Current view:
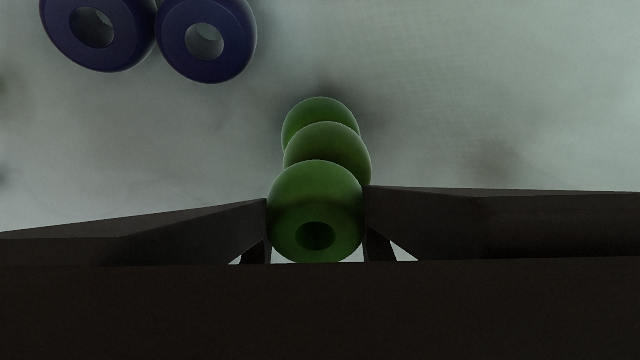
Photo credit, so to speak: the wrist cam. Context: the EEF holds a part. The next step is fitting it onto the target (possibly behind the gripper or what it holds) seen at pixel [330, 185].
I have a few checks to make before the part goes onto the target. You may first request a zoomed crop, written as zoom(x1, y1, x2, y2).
zoom(170, 90, 390, 310)
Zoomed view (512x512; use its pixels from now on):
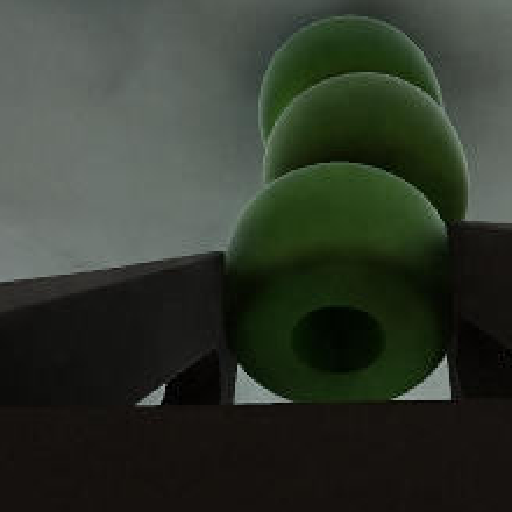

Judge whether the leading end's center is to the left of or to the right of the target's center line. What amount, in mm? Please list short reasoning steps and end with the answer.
Leading end at (340, 239), target at (372, 221)
Gap along the axis ≈ 3.5 mm
Pushed straight on, it lands at (337, 222)
Its miss has a component of 34.8 px left
Scale that way ≈ 7.55 px/mm
Offset = 34.8 / 7.55 = 4.6 mm
Final answer: 4.6 mm left

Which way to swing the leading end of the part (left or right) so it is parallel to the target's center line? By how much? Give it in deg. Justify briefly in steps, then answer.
Leading end at (340, 239)
10 mm back along its center line: (339, 291)
If it were straight, that would be at (348, 292)
The difference has a component of 8.9 px left
At about 8.31 px/mm, that's 8.9 / 8.31 = 1.1 mm
Its back end leans asin(1.1 / 10) = 6° that way, so its leading end points right
Final answer: 6° left

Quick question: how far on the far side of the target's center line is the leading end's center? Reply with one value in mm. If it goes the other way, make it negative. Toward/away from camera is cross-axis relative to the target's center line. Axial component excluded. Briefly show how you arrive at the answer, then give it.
Leading end at (340, 239), target at (372, 221)
Gap along the axis ≈ 3.5 mm
Pushed straight on, it lands at (337, 222)
Its miss has a component of 5.6 px to the near side
Scale that way ≈ 5.86 px/mm
Offset = 5.6 / 5.86 = 1.0 mm
Final answer: -1.0

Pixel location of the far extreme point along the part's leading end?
(354, 312)

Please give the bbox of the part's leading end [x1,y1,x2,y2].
[240, 155, 439, 312]

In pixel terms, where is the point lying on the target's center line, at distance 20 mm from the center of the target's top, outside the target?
(394, 329)

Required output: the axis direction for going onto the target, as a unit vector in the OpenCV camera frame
[-0.11, -0.61, 0.79]

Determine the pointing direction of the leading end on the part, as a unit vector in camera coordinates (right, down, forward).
[0.01, -0.60, 0.80]

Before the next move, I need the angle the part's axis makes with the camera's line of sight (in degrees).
39
